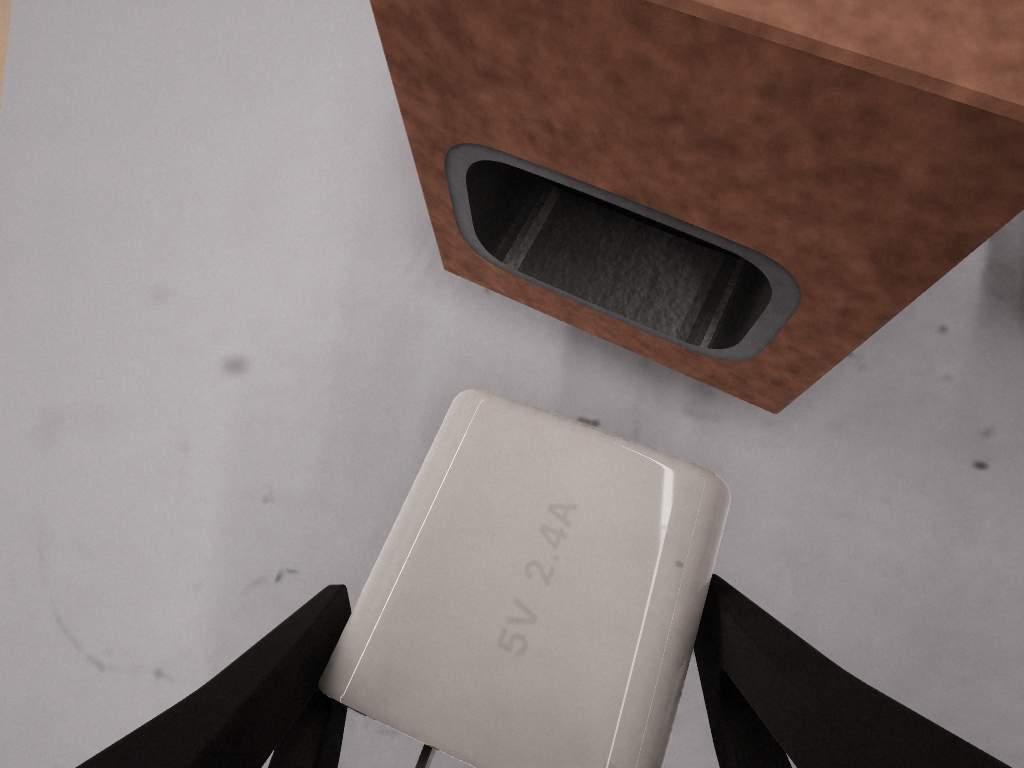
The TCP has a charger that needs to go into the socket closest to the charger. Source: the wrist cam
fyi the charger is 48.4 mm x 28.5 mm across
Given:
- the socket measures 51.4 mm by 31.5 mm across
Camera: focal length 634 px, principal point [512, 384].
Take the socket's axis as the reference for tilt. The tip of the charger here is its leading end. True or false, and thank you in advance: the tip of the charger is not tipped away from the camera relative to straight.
False
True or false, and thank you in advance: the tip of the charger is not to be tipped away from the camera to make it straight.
True
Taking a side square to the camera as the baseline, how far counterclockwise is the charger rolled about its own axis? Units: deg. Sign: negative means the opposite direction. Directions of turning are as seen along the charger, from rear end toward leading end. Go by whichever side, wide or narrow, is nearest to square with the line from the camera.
2
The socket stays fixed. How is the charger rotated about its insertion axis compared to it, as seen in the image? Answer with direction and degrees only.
counterclockwise 2 degrees
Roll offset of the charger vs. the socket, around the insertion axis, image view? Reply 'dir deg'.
ccw 2
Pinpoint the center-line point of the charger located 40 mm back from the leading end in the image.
[501, 686]
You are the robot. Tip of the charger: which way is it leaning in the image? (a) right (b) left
b
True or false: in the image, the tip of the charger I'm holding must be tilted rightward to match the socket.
True
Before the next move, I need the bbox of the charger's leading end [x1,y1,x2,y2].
[459, 386, 732, 513]
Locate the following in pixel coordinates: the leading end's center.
[586, 452]
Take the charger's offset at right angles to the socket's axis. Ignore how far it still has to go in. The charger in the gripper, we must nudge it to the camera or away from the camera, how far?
To the camera, 16 mm.
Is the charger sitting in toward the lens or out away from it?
out
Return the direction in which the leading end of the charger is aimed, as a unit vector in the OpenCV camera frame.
[0.37, -0.84, 0.40]
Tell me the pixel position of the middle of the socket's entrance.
[605, 262]
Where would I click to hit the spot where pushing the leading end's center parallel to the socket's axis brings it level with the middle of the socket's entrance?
[645, 329]
